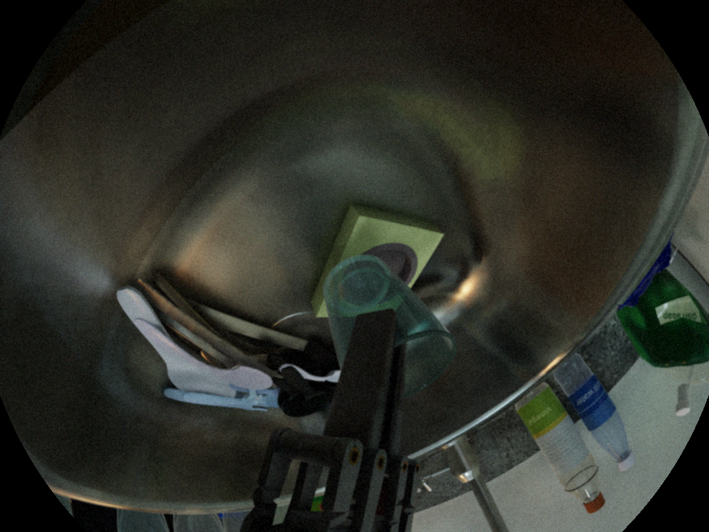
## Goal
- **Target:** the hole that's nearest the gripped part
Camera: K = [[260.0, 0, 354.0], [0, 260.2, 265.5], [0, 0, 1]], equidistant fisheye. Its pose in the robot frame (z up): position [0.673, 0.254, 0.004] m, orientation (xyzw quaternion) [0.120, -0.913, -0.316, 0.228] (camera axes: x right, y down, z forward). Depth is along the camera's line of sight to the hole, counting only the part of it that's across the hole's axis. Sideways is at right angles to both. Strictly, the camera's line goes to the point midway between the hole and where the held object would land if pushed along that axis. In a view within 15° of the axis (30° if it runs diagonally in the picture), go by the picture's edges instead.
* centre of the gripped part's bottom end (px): (357, 283)
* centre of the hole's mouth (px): (380, 277)
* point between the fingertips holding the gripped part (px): (382, 327)
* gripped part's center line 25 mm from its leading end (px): (367, 303)
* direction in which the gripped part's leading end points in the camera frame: [-0.30, -0.54, 0.79]
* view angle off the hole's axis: 51 deg
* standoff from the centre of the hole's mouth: 5.9 mm

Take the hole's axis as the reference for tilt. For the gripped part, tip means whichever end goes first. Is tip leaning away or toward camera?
away

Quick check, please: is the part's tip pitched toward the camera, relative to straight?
No

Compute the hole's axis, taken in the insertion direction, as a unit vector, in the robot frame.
[0.00, 0.00, -1.00]

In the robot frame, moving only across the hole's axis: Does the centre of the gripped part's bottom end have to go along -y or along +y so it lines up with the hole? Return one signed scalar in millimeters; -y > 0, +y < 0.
3.6

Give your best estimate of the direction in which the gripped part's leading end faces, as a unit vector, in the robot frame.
[-0.08, 0.10, -0.99]

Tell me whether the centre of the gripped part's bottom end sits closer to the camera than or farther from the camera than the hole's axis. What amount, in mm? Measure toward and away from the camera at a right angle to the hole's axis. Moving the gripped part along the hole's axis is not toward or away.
15.3 mm closer

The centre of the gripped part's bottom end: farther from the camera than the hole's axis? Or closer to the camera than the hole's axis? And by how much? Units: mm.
15.3 mm closer

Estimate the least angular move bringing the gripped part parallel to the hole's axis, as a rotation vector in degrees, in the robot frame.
[-6, -5, 0]
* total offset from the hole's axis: 25.5 mm
